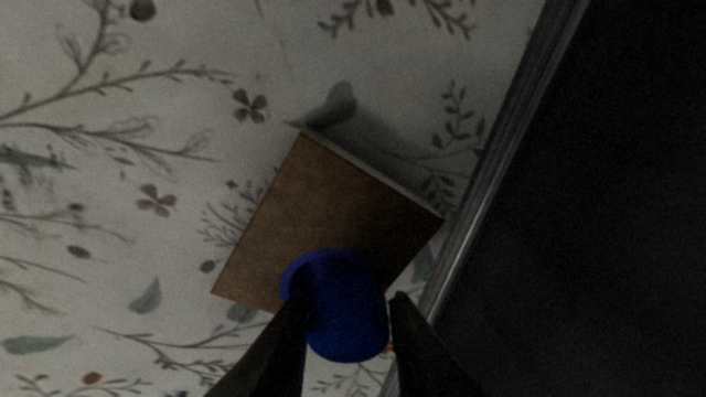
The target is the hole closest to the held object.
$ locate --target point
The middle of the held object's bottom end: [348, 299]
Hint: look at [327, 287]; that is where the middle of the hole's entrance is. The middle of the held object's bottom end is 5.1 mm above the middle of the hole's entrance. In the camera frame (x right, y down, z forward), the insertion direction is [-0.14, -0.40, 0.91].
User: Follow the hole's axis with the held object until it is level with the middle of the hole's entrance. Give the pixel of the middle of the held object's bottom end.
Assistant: [347, 290]
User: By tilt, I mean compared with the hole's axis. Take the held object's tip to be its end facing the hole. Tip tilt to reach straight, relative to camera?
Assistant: 4° away from the camera.
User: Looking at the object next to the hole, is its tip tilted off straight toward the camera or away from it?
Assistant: Its tip is tilted off toward the camera.
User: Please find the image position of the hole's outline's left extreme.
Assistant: [288, 292]
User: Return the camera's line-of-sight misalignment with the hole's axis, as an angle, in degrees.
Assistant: 44°
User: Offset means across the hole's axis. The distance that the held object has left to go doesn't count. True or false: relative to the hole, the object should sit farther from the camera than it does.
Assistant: False
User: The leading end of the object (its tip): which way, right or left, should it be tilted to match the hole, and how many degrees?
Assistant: Left, 7°
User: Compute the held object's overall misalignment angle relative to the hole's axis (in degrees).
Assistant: 8°
